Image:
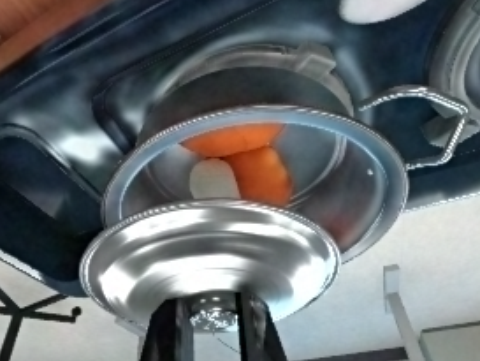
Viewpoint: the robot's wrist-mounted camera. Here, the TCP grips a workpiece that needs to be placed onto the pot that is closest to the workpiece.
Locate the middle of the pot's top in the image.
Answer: (251, 226)
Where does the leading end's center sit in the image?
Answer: (211, 276)
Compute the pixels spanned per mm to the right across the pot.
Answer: 3.0
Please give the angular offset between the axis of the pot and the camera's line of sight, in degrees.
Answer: 56 degrees
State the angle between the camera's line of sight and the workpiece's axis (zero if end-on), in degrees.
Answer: 61 degrees
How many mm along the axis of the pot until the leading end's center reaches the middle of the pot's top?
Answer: 6.2 mm
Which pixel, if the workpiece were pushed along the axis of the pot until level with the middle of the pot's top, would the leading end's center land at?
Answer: (211, 262)
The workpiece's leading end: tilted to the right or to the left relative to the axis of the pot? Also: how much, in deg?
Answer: left, 1 degree
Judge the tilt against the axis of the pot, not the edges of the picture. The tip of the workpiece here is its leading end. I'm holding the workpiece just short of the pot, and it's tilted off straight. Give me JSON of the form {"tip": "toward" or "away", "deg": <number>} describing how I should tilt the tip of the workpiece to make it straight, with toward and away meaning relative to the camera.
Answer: {"tip": "toward", "deg": 3}
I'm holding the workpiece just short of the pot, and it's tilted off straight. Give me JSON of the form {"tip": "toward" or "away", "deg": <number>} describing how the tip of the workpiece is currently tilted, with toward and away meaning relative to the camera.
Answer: {"tip": "away", "deg": 3}
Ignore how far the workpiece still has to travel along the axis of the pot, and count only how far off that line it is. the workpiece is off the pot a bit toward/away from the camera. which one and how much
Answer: away, 23.0 mm
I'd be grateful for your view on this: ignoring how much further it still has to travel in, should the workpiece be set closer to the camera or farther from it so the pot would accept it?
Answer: closer
